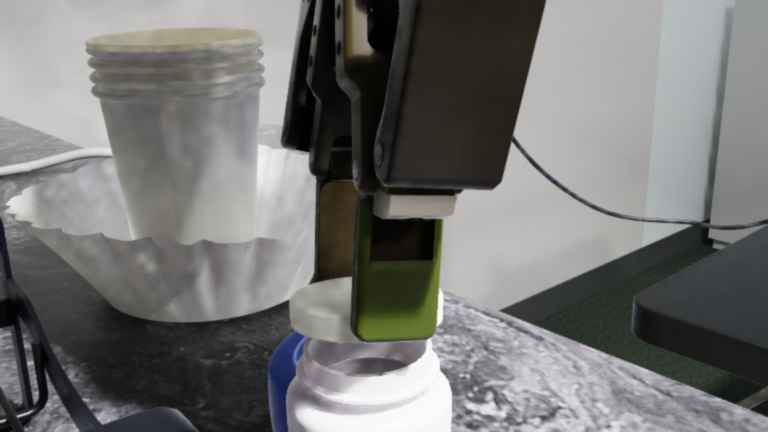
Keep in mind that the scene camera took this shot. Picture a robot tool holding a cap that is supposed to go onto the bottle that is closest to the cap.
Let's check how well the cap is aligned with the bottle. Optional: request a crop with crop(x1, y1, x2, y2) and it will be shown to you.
crop(270, 172, 530, 432)
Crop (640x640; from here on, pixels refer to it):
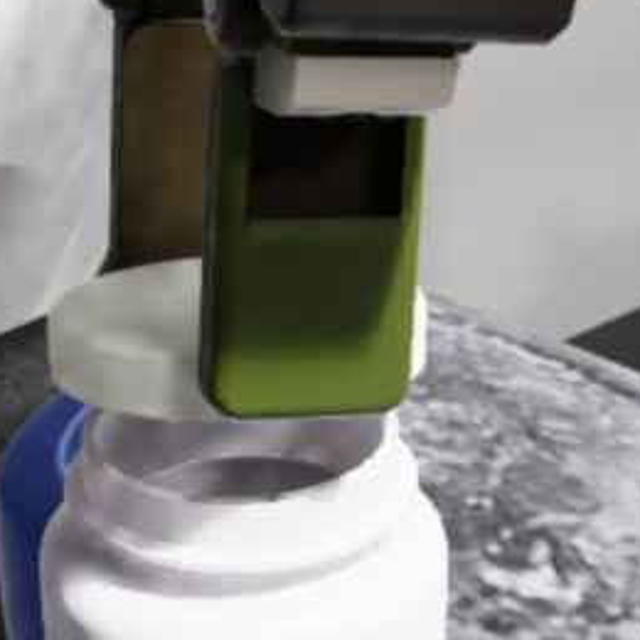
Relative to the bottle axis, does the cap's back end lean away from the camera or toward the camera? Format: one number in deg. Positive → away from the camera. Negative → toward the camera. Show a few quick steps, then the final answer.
If it were straight, the cap would be seen about 65° from end-on
It's seen about 73° from end-on
Its back end leans 73 - 65 = 8° away from the camera, so its leading end points toward the camera
So: 8
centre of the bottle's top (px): [240, 425]
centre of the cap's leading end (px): [238, 362]
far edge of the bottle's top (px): [238, 357]
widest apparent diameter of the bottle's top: 319 px
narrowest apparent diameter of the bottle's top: 145 px
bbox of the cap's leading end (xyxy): [51, 312, 424, 422]
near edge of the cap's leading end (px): [240, 422]
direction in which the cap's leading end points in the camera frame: [0.03, 0.99, 0.16]
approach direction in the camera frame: [0.02, 0.95, 0.30]
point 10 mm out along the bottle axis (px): [238, 347]
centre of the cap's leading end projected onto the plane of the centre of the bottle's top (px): [240, 423]
